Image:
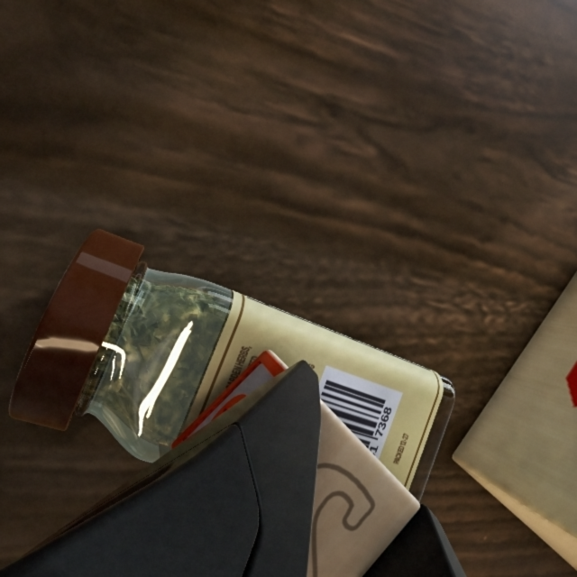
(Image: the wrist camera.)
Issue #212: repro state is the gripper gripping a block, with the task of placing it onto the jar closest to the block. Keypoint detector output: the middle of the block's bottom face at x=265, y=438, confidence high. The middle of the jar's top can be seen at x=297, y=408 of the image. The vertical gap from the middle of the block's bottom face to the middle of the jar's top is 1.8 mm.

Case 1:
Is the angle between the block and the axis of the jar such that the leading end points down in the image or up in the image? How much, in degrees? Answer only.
2° up
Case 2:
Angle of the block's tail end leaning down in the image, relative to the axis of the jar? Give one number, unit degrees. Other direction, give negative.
2
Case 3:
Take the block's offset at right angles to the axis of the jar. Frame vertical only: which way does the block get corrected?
Toward the top
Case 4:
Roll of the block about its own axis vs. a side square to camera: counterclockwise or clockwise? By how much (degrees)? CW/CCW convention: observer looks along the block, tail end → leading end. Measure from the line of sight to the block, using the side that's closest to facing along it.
16° counterclockwise
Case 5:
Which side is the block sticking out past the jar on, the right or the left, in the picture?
left
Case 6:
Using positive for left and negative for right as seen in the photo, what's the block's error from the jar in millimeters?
+8 mm
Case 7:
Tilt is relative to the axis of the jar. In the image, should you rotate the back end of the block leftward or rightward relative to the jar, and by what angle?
Rightward, 2°
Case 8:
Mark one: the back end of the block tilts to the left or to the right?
left
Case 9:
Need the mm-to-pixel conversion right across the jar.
4.0
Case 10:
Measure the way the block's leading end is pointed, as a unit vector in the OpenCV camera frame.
[-0.29, -0.09, 0.95]
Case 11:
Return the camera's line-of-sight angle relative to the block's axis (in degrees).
29
